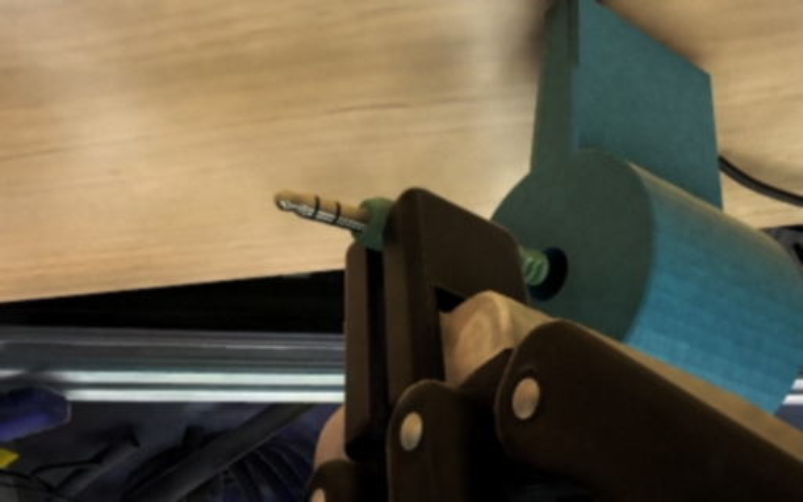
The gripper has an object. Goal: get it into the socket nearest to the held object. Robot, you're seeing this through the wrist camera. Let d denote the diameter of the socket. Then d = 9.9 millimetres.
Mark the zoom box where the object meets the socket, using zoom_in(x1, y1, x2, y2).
zoom_in(470, 210, 630, 370)
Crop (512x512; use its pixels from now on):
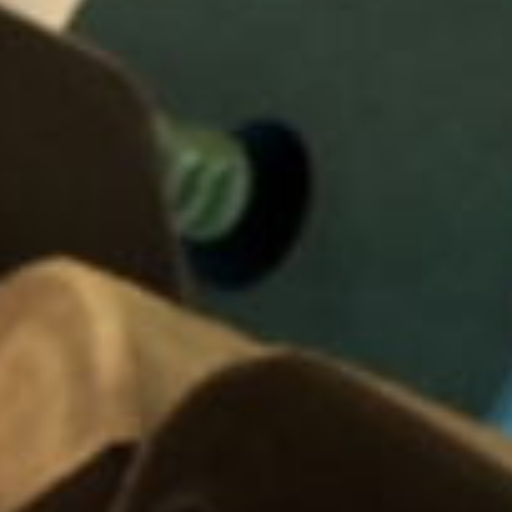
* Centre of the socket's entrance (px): (245, 205)
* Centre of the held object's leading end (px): (211, 186)
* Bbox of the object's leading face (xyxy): [173, 134, 251, 239]
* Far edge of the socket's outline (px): (192, 183)
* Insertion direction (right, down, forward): [0.80, 0.30, 0.51]
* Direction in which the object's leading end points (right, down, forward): [0.79, 0.20, 0.58]
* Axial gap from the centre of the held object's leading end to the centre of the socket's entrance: 0.5 cm
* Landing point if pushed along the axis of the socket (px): (280, 214)
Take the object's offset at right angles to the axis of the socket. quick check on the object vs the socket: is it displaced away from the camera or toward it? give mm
toward the camera, 3 mm
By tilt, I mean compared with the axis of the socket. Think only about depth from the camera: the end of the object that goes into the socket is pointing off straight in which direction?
Away from the camera
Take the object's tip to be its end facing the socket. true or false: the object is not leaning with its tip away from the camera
false
